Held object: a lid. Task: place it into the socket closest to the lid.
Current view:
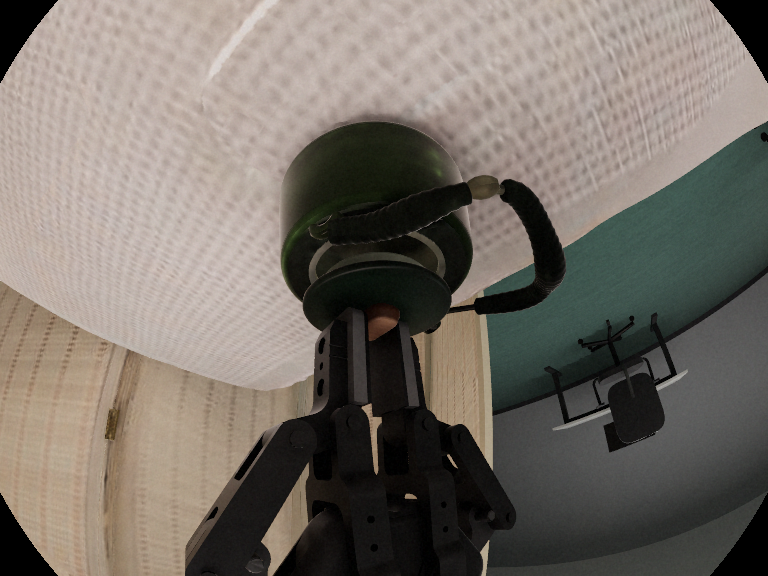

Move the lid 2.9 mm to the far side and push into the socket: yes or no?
No. That move goes the wrong way. Move the lid 2.9 mm to the near side. Then push it straight in.
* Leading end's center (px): (376, 286)
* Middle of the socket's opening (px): (377, 277)
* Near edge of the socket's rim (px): (374, 231)
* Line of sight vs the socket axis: 52°
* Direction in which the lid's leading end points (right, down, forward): [-0.06, -0.83, 0.56]
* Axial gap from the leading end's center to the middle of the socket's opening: 2.5 mm
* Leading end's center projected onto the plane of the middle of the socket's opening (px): (375, 281)
